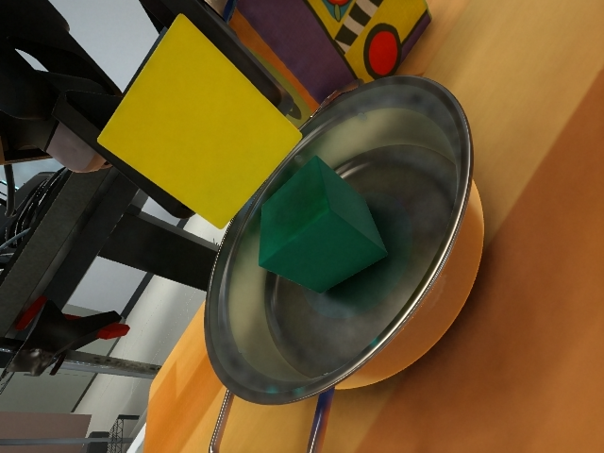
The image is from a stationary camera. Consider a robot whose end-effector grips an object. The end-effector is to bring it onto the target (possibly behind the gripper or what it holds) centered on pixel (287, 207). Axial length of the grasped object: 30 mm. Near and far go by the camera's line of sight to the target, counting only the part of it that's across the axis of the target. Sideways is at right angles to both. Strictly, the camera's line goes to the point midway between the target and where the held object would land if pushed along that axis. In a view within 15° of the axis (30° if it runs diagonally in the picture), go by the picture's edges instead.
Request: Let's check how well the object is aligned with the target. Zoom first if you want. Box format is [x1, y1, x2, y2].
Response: [110, 0, 470, 360]
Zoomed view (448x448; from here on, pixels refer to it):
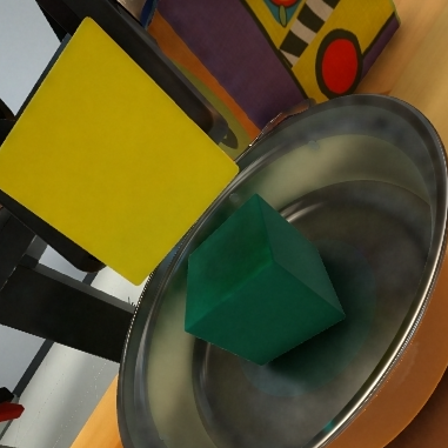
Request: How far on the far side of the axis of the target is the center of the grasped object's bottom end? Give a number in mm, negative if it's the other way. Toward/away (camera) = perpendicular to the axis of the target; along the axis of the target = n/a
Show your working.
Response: Leading end at (189, 218), target at (220, 258)
Gap along the axis ≈ 13.6 mm
Pushed straight on, it lands at (233, 249)
Its miss has a component of 5.5 px towards the camera
Scale that way ≈ 1.8 px/mm
Offset = 5.5 / 1.8 = 3.1 mm
Final answer: -3.1
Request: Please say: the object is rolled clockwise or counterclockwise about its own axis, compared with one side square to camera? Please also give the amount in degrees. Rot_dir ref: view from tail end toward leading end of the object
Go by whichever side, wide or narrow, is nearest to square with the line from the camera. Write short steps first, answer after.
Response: Across its leading end, its midline runs from (149, 264) to (233, 167)
Square to the camera, that would run from (148, 267) to (231, 168)
So it's rolled about 9° clockwise
Final answer: 9 degrees clockwise
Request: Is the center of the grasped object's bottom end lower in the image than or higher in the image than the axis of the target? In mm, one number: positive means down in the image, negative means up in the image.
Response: -3.6
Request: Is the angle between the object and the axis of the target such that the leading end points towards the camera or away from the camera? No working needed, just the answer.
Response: Towards
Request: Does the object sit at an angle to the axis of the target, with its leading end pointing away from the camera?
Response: No
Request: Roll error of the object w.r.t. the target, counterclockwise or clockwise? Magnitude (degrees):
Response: 17 degrees counterclockwise
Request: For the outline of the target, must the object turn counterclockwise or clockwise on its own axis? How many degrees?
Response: 17 degrees clockwise
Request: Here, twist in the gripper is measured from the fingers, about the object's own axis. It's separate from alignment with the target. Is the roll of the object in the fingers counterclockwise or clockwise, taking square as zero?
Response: Counterclockwise
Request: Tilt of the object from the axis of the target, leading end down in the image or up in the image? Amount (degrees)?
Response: 6 degrees down
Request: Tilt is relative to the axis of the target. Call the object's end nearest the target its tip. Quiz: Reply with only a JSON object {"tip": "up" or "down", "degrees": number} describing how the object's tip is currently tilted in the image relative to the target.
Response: {"tip": "down", "degrees": 6}
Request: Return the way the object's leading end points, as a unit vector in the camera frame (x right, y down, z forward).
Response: [0.72, 0.60, 0.34]
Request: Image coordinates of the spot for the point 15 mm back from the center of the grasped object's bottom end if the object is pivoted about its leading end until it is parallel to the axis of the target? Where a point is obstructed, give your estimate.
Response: (128, 175)
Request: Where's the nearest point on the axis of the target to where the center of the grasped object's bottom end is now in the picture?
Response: (177, 229)
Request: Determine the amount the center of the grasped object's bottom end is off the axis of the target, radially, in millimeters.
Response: 4.7
